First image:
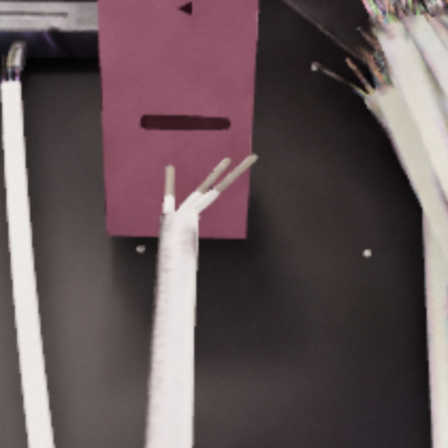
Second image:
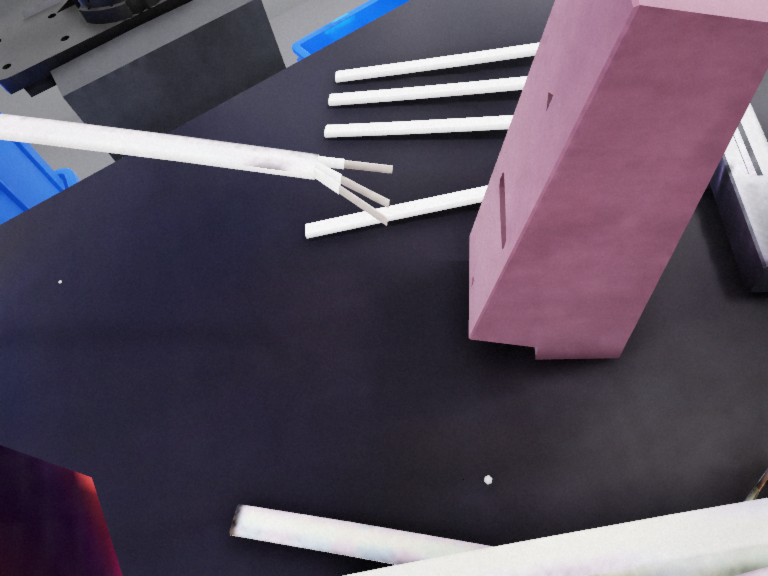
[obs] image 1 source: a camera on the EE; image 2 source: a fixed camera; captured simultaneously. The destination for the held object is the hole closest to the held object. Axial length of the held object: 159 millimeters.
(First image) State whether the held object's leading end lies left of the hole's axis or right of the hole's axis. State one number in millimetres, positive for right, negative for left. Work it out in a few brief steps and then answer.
Leading end at (211, 163), hole at (185, 122)
Gap along the axis ≈ 31.0 mm
Pushed straight in, it lands at (212, 98)
Its miss has a component of 26.0 px right
Scale that way ≈ 3.6 px/mm
Offset = 26.0 / 3.6 = 7.2 mm
Final answer: 7.2

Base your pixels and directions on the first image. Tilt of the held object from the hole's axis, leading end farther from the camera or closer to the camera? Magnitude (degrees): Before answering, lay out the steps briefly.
If it were straight, the held object would be seen about 35° from end-on
It's seen about 35° from end-on
Its rear end leans 35 - 35 = 0°
Final answer: 0°

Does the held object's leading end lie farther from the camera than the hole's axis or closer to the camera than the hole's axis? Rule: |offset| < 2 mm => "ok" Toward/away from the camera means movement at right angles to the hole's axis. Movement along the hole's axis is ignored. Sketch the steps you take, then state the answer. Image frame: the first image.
The first image: leading end at (211, 163), hole at (185, 122)
The second image: leading end at (390, 194), hole at (502, 209)
Let g be the gap along the axis, d the offset away from the first image's camera, and s the offset to the right in the first image
s ≈ 7.2 mm
In the first image it looks 9.8 mm out along the axis: 0.55 g + 0.84 d - 0.02 s = 9.8
In the second image it looks 27.8 mm out along the axis: 0.98 g + 0.16 d - 0.15 s = 27.8
Solving: g = 30.8 mm, d = -8.3 mm
Final answer: Closer
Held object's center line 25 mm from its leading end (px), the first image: (213, 225)
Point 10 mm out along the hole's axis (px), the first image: (184, 143)
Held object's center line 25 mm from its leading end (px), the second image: (290, 182)
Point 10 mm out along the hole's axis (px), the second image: (466, 205)
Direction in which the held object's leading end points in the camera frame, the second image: [0.99, 0.11, 0.02]
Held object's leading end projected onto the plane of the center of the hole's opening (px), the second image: (512, 210)

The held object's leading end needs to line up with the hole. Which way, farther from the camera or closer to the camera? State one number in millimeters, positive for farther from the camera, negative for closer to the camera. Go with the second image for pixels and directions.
11.0

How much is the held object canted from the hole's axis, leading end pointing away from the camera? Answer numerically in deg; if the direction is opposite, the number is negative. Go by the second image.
0

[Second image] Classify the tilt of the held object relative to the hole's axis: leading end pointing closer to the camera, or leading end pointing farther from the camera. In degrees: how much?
0°
